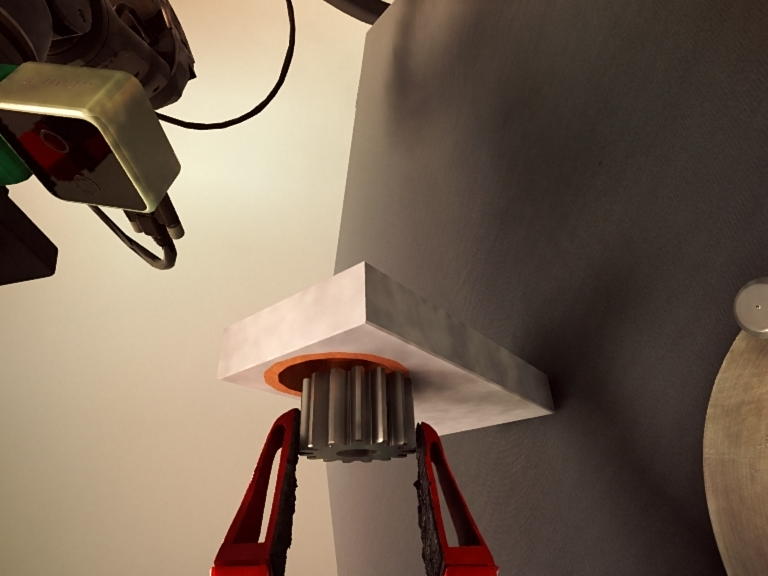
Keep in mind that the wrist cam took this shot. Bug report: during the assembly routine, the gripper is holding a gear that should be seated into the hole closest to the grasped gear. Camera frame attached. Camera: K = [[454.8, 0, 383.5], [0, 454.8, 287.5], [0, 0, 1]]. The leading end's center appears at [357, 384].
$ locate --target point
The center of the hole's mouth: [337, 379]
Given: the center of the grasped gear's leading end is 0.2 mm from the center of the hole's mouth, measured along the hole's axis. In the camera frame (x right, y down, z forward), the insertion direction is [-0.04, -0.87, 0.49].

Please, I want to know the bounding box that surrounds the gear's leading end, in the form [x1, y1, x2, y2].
[302, 364, 412, 399]

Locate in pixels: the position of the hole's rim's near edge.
[336, 357]

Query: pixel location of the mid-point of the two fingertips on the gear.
[358, 412]

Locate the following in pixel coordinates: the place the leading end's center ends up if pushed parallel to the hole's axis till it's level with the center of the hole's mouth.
[357, 383]

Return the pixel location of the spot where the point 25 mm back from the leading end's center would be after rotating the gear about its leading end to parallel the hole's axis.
[358, 452]

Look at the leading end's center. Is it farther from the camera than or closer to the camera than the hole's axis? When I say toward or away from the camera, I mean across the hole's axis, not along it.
Farther

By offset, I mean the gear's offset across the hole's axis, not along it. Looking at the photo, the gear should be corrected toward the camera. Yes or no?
Yes

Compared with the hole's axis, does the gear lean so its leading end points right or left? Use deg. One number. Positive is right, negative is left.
+1
